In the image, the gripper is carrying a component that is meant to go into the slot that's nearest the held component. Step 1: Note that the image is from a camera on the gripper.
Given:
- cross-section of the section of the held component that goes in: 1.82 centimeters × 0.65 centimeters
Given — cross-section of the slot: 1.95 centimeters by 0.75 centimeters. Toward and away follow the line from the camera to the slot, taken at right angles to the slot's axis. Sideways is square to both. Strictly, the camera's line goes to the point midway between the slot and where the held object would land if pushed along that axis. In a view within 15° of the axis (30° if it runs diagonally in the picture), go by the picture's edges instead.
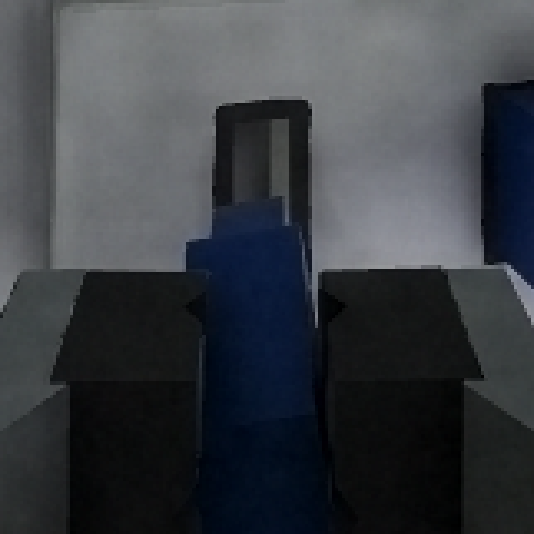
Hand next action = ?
Tilt the component's tail end 12° right and 8° away from the camera, pivoting on its leading end. Twist it 10° clockwise, as seen from its tail end. Shift the component 4.6 mm right and 7.1 mm away from the camera. Then slide it straight in.

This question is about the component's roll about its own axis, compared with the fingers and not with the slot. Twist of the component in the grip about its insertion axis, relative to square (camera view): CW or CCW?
CCW

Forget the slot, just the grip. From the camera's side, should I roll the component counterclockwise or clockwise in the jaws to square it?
clockwise

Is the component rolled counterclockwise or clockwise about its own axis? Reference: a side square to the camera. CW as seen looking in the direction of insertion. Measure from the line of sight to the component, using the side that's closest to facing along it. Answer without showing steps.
Counterclockwise

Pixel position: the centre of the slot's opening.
[262, 199]

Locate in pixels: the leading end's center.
[265, 300]

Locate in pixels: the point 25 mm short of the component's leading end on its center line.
[262, 486]

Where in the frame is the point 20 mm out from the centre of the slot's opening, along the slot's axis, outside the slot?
[308, 278]

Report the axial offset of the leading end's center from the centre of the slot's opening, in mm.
31.2 mm

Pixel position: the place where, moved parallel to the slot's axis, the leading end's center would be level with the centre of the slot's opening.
[203, 171]
